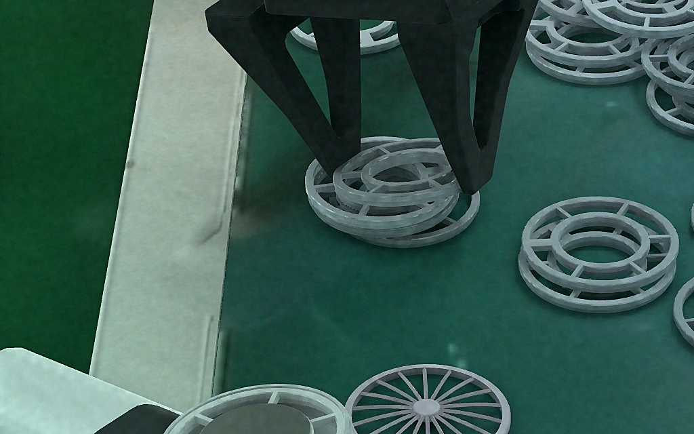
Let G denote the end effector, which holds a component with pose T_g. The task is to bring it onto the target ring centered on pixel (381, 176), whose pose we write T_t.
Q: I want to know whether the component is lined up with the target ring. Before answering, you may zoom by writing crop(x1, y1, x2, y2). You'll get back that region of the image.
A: crop(260, 50, 590, 380)
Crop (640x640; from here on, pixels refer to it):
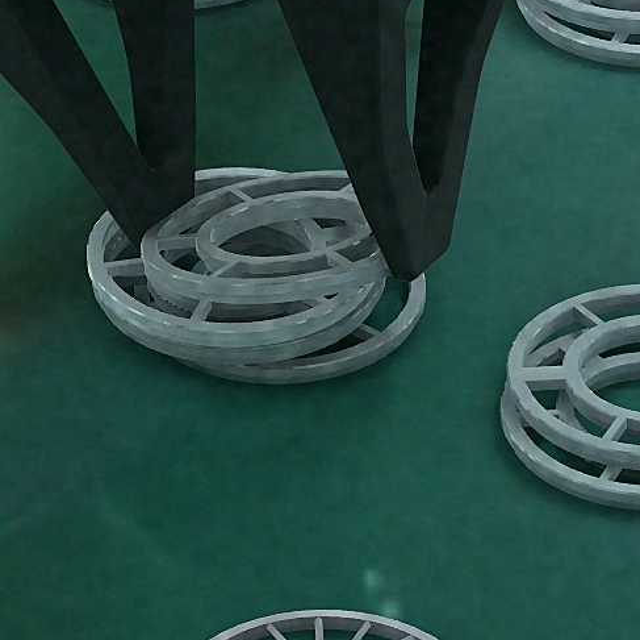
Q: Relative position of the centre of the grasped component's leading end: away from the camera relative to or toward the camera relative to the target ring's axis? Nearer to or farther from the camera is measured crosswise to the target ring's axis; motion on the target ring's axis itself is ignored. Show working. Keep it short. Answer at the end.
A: Lower end at (292, 249), target ring at (234, 245)
Gap along the axis ≈ 7.7 mm
Pushed straight on, it lands at (293, 285)
Its miss has a component of 41.1 px toward the camera
Scale that way ≈ 3.11 px/mm
Offset = 41.1 / 3.11 = 13.2 mm
Final answer: Toward
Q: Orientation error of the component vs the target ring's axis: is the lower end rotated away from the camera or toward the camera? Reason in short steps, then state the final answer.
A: If it were straight, the component would be seen about 57° from end-on
It's seen about 69° from end-on
Its top leans 69 - 57 = 12° away from the camera, so its lower end points toward the camera
Final answer: Toward
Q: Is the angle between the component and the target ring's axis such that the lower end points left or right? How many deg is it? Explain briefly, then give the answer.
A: Lower end at (292, 249)
10 mm back along its center line: (285, 195)
If it were straight, that would be at (292, 200)
The difference has a component of 6.6 px left
At about 5.75 px/mm, that's 6.6 / 5.75 = 1.1 mm
Its top leans asin(1.1 / 10) = 6° that way, so its lower end points right
Final answer: Right, 6 deg
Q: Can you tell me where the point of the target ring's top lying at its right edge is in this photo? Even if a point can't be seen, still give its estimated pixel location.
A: (383, 243)
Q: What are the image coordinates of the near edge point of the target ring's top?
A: (234, 329)
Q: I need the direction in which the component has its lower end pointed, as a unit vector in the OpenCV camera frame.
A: [0.14, 0.92, 0.37]
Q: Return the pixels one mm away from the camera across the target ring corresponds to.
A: 3.1
